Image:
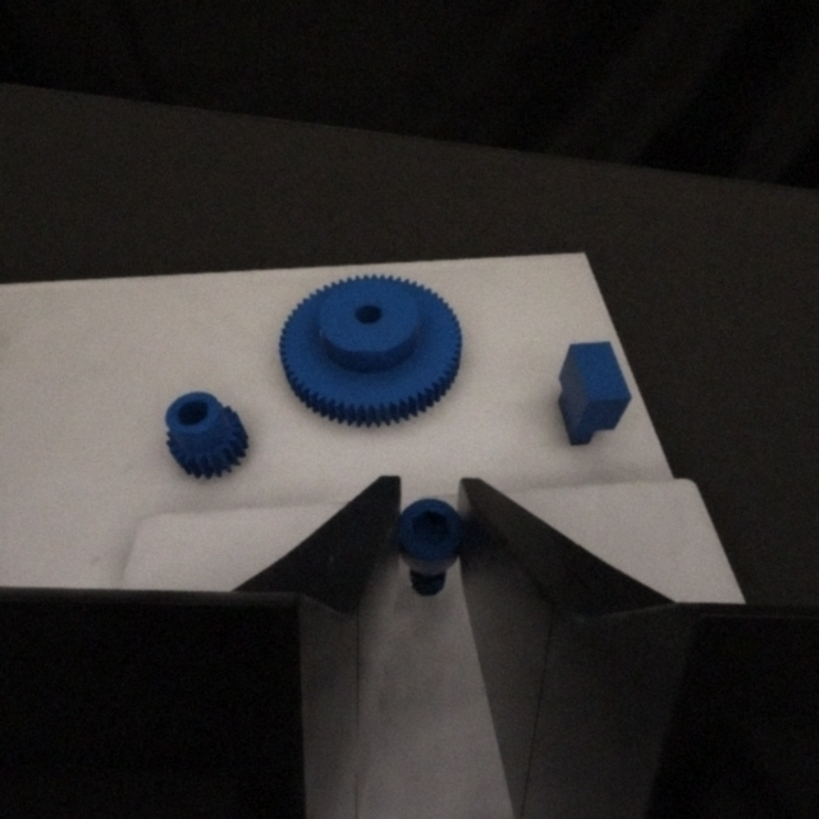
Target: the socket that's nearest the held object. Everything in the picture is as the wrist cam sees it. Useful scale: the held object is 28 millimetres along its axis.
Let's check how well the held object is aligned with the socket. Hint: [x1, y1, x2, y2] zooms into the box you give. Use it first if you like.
[350, 510, 500, 660]
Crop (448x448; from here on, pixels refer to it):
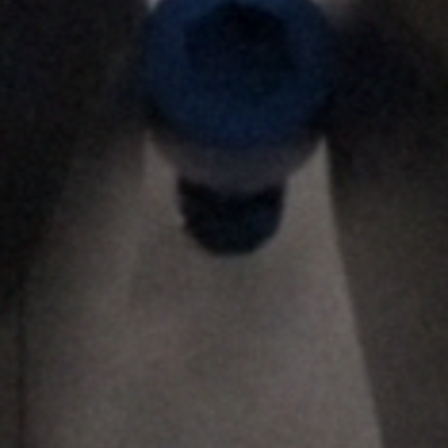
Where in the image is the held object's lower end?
(231, 202)
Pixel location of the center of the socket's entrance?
(227, 200)
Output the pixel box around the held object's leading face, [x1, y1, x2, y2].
[178, 150, 284, 255]
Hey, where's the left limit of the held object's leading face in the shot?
(178, 198)
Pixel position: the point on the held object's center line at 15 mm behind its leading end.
(234, 129)
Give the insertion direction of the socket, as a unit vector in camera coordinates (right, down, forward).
[0.01, 0.58, 0.82]
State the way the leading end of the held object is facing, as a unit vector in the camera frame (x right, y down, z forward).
[0.01, 0.59, 0.81]
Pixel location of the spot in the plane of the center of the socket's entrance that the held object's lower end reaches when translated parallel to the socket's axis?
(229, 234)
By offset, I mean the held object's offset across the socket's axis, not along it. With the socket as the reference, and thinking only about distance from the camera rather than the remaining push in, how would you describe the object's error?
Closer to the camera than the target
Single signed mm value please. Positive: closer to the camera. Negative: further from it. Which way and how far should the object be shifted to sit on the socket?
-2.7
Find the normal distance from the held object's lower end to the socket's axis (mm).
2.8
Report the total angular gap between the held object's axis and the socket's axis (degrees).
1
